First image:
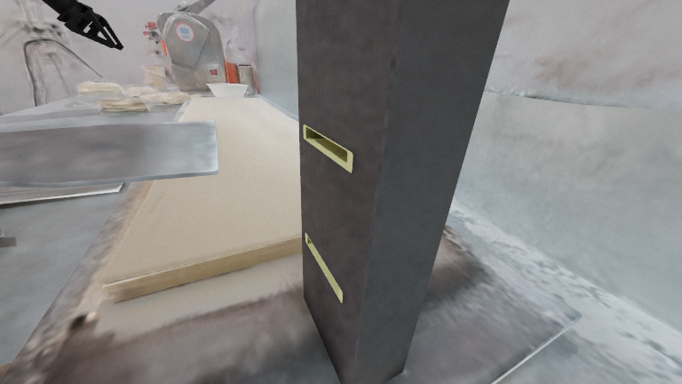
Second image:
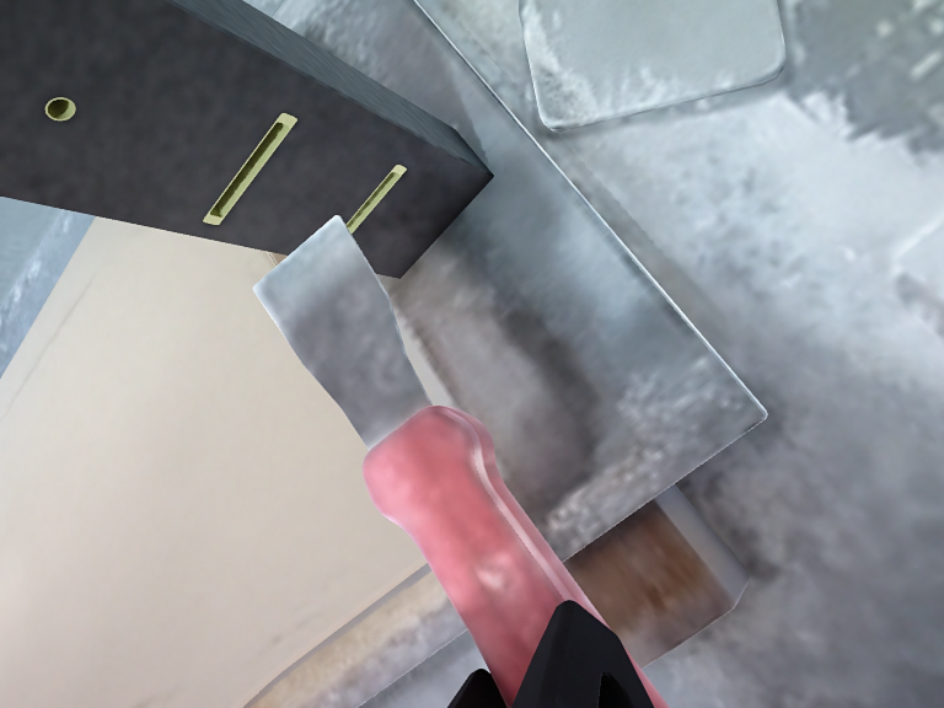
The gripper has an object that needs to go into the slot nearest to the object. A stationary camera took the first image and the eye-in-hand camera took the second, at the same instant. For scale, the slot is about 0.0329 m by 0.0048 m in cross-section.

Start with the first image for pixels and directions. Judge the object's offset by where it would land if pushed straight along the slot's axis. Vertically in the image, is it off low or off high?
High
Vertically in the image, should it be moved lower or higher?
Lower
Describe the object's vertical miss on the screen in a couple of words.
Too far up
